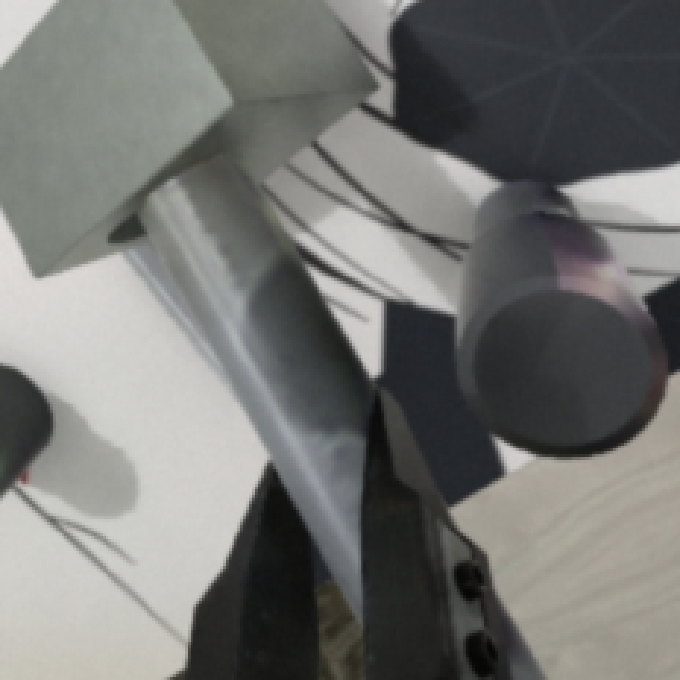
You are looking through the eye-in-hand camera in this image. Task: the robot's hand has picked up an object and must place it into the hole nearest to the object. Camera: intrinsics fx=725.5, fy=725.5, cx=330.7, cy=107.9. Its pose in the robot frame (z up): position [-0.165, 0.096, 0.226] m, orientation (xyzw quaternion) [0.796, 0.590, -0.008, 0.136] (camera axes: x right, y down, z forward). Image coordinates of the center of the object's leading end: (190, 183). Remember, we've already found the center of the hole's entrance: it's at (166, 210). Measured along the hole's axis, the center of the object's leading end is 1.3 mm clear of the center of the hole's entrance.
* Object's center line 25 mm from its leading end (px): (245, 281)
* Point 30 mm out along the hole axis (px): (226, 318)
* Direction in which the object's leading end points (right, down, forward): [-0.52, -0.83, 0.22]
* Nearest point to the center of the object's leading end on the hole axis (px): (169, 215)
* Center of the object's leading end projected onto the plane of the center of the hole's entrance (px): (187, 178)
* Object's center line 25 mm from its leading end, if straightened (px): (245, 281)
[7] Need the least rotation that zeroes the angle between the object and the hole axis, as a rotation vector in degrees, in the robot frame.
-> [0, 0, 1]
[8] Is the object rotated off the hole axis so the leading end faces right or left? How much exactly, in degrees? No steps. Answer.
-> 0°
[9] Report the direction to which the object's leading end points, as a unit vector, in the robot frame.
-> [-0.90, -0.31, -0.29]
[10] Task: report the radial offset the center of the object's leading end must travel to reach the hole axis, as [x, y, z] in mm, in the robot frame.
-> [8.4, -13.3, -10.9]
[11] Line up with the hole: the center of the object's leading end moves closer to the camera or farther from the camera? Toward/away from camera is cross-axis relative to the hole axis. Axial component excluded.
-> Farther
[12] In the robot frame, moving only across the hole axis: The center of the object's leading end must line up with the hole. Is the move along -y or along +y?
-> -y
